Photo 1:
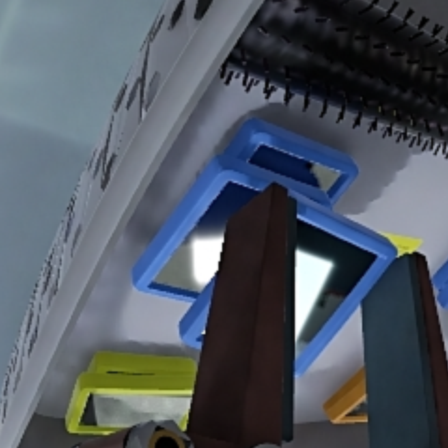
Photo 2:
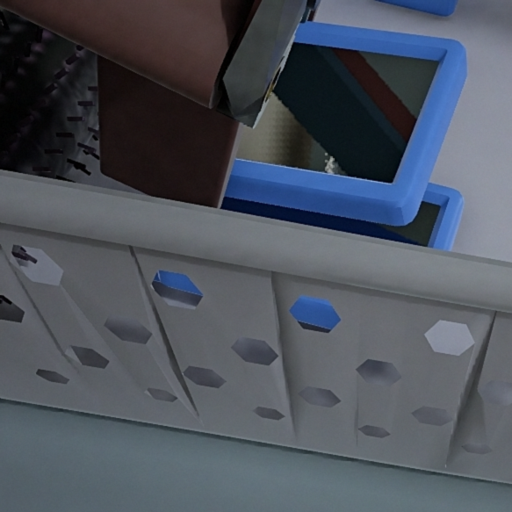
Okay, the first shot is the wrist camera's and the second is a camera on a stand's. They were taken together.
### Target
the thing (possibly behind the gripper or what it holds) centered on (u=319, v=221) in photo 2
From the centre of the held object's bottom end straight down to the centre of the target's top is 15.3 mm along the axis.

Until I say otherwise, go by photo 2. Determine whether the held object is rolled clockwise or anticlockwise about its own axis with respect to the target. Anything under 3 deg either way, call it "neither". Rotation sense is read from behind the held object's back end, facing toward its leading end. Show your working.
Across its leading end, its midline runs from (191, 106) to (443, 144)
Matched to the target, that would run from (189, 109) to (444, 141)
So it's rolled about 2° clockwise
Final answer: neither

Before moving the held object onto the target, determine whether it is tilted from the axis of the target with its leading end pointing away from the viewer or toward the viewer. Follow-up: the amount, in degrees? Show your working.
Leading end at (313, 124)
10 mm back along its center line: (301, 85)
If it were straight, that would be at (314, 80)
The difference has a component of 4.6 px toward the viewer
At about 3.18 px/mm, that's 4.6 / 3.18 = 1.4 mm
Its back end leans asin(1.4 / 10) = 8° that way, so its leading end points away from the viewer
Final answer: 8 deg away

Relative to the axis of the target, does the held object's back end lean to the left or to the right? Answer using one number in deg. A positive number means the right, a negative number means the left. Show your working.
Leading end at (313, 124)
10 mm back along its center line: (301, 85)
If it were straight, that would be at (314, 80)
The difference has a component of 12.8 px to the left
At about 5.53 px/mm, that's 12.8 / 5.53 = 2.3 mm
Its back end leans asin(2.3 / 10) = 13° that way, so its leading end points to the right
Final answer: -13

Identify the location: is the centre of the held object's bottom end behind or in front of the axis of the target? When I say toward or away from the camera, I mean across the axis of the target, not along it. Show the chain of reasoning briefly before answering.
Photo 2: leading end at (313, 124), target at (319, 221)
Photo 1: leading end at (285, 285), target at (233, 251)
Let g be the gap along the axis, d the offset away from photo 2's camera, and s the offset to the right in photo 2
s ≈ -1.7 mm
In photo 2 it looks 18.4 mm out along the axis: 0.73 g + 0.68 d = 18.4
In photo 1 it looks 10.1 mm across the axis (right is positive): 0.87 d - 0.49 s = 10.1
Solving: g = 15.3 mm, d = 10.7 mm
Final answer: behind
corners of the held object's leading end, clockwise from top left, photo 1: (277, 181), (393, 239), (292, 366), (174, 326)
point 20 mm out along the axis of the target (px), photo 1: (254, 303)
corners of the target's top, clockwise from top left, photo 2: (234, 129), (469, 192), (421, 330), (146, 254)
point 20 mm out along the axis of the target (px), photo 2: (322, 140)
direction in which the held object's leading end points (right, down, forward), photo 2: [0.08, 0.50, 0.86]
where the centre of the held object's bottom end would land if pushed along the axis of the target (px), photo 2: (311, 185)
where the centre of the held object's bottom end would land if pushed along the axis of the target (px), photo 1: (268, 247)
